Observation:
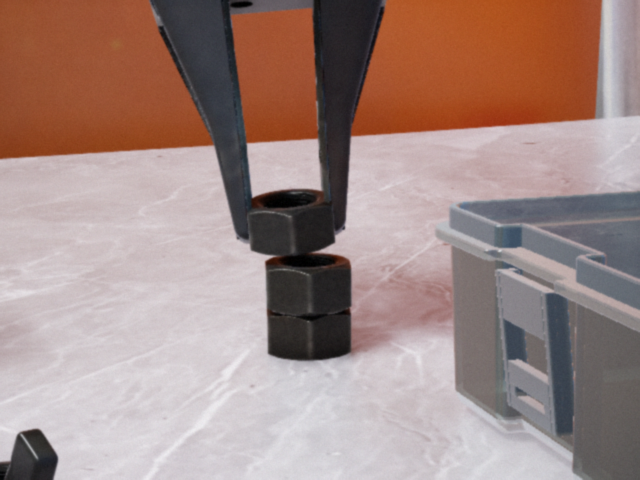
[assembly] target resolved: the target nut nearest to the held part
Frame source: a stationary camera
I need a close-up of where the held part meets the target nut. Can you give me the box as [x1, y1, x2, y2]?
[160, 140, 370, 350]
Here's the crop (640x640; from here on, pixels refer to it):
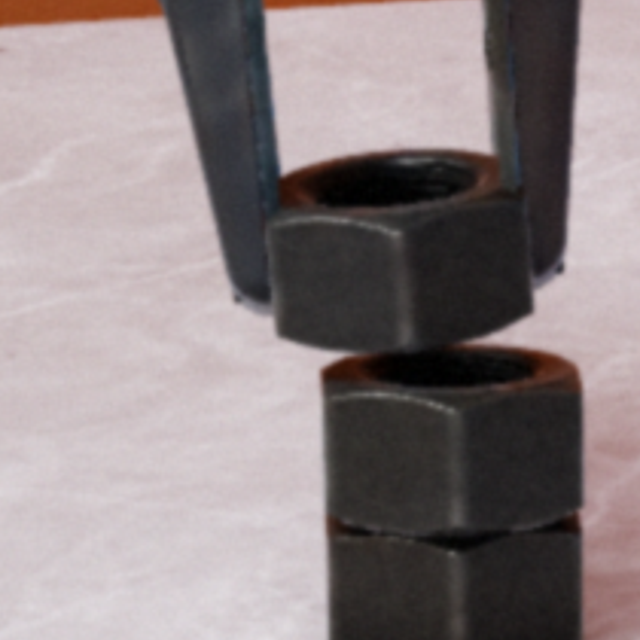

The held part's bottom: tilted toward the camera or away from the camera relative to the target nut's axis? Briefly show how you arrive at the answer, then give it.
If it were straight, the held part would be seen about 79° from end-on
It's seen about 74° from end-on
Its rear end leans 79 - 74 = 5° toward the camera, so its bottom points away from the camera
So: Away

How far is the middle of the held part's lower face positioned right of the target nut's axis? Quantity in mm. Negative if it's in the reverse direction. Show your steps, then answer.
Bottom at [403, 317], target nut at [450, 368]
Gap along the axis ≈ 4.1 mm
Pushed straight on, it lands at [403, 361]
Its miss has a component of 46.2 px left
Scale that way ≈ 10.94 px/mm
Offset = 46.2 / 10.94 = 4.2 mm
So: -4.2

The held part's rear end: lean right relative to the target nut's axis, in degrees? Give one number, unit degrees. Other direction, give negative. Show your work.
Bottom at [403, 317]
10 mm back along its center line: [393, 212]
If it were straight, that would be at [401, 209]
The difference has a component of 7.8 px left
At about 10.98 px/mm, that's 7.8 / 10.98 = 0.7 mm
Its rear end leans asin(0.7 / 10) = 4° that way, so its bottom points right
So: -4
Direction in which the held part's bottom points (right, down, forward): [0.08, 0.96, 0.28]
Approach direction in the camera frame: [0.01, 0.98, 0.19]
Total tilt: 7 deg
